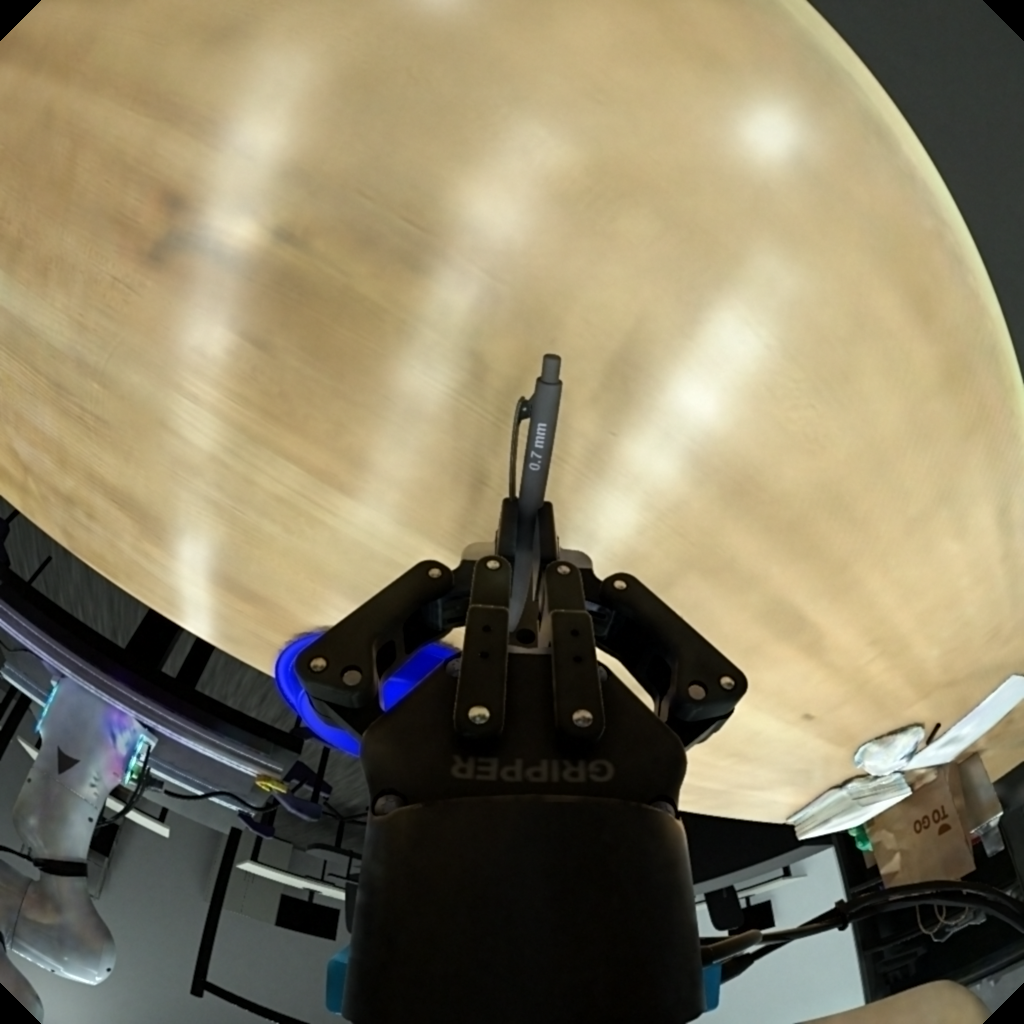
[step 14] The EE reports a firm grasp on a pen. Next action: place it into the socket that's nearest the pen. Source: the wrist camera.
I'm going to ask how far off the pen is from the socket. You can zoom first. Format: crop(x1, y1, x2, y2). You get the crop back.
crop(460, 570, 560, 670)
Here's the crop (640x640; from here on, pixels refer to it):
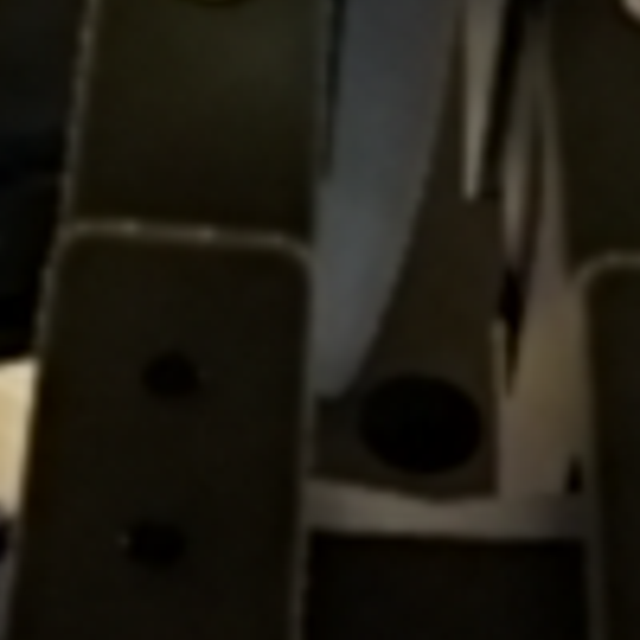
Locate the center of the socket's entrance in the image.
(420, 423)
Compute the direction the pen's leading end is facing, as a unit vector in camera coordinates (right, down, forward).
[-0.09, 0.81, 0.58]
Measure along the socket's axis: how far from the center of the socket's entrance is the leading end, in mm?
0 mm
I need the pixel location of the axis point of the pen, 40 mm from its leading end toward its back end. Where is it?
(377, 5)
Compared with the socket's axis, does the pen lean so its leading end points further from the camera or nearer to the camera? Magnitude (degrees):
0°
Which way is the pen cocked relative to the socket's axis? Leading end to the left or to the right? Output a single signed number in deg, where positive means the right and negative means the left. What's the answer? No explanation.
0
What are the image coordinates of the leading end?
(324, 377)
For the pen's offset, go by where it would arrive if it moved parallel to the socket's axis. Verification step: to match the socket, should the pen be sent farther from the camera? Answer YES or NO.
NO
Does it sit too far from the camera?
Yes.
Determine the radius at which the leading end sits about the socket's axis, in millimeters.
8 mm
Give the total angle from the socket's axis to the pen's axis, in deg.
0°
